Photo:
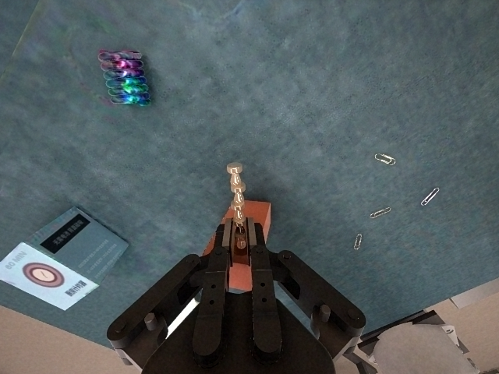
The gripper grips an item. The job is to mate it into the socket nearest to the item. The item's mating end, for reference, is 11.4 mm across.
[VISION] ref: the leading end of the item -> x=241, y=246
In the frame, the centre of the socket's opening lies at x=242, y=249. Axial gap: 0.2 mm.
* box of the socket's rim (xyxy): [233, 243, 250, 255]
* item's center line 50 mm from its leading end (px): x=237, y=201
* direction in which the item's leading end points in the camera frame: [0.04, 0.88, 0.48]
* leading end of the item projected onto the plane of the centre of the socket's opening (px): x=241, y=246
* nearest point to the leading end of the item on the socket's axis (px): x=242, y=248
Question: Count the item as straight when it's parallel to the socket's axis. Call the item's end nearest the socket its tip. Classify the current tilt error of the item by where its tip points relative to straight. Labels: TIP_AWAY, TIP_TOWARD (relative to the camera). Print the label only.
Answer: TIP_AWAY
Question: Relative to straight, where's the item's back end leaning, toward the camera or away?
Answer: It's leaning toward the camera.
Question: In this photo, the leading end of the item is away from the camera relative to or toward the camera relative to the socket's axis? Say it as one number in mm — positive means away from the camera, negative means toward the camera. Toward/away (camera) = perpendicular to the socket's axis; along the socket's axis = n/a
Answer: 2.8
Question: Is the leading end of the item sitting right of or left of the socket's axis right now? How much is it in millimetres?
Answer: left, 0.3 mm
